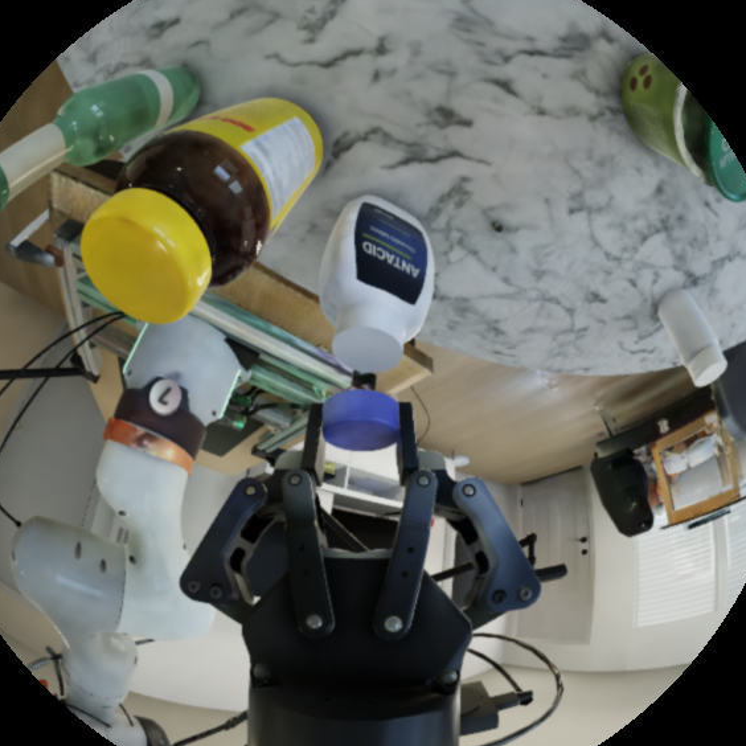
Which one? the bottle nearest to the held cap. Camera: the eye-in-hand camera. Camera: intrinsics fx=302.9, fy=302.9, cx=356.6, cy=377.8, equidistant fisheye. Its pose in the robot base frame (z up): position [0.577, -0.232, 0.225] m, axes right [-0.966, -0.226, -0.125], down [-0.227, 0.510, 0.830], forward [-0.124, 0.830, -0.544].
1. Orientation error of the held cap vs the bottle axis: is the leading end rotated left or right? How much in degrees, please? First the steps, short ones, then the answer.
Leading end at (361, 410)
10 mm back along its center line: (361, 428)
If it were straight, that would be at (359, 428)
The difference has a component of 2.1 px right
At about 2.05 px/mm, that's 2.1 / 2.05 = 1.0 mm
Its tail end leans asin(1.0 / 10) = 6° that way, so its leading end points left
Answer: 6° left
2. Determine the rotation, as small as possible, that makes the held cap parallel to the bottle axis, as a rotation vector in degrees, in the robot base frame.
[-3, 5, 0]
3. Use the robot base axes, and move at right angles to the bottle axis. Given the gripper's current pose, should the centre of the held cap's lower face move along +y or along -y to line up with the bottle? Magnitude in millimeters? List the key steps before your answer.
Move right ≈ -1.2 mm, along [-0.98, -0.18, 0.00]
Move to the far side ≈ -19.5 mm, along [-0.18, 0.98, 0.00]
y: -1.2 × -0.18 + -19.5 × 0.98 = -18.9 mm
Answer: 18.9 mm -y
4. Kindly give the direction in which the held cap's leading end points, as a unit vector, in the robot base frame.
[0.09, 0.05, -0.99]
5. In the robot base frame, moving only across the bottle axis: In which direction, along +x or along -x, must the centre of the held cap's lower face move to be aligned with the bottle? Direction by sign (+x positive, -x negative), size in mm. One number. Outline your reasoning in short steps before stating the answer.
Move right ≈ -1.2 mm, along [-0.98, -0.18, 0.00]
Move to the far side ≈ -19.5 mm, along [-0.18, 0.98, 0.00]
x: -1.2 × -0.98 + -19.5 × -0.18 = 4.7 mm
Answer: 4.7
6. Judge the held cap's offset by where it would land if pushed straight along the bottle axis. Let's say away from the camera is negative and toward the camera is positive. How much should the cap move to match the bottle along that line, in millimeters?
+19.5 mm
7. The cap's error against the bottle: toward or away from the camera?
Away
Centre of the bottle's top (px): (366, 352)
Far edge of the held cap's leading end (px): (359, 427)
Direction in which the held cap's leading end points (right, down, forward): [0.02, -0.82, 0.57]
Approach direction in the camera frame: [0.12, -0.83, 0.54]
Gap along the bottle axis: 21.9 mm
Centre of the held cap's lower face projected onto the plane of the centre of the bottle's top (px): (366, 374)
